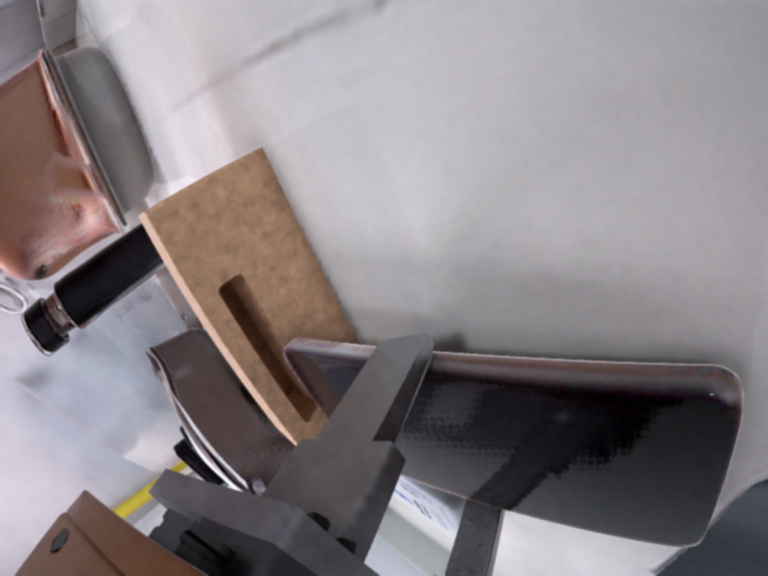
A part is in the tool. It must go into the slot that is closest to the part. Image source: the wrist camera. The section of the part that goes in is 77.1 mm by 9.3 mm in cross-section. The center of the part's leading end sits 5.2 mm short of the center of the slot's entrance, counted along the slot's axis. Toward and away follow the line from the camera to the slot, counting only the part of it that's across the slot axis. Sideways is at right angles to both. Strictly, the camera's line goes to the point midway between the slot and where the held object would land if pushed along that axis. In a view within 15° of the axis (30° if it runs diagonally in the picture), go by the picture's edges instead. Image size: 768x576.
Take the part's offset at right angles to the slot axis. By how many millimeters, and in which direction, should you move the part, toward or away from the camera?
34.1 mm toward the camera

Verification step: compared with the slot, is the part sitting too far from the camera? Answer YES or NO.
YES

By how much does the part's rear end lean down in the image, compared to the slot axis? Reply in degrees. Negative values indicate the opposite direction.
-10
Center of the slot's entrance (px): [275, 355]
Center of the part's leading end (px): [324, 403]
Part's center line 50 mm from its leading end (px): [399, 425]
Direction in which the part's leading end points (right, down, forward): [-0.69, 0.04, 0.72]
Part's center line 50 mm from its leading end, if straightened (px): [390, 446]
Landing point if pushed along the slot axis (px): [319, 399]
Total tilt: 10 degrees
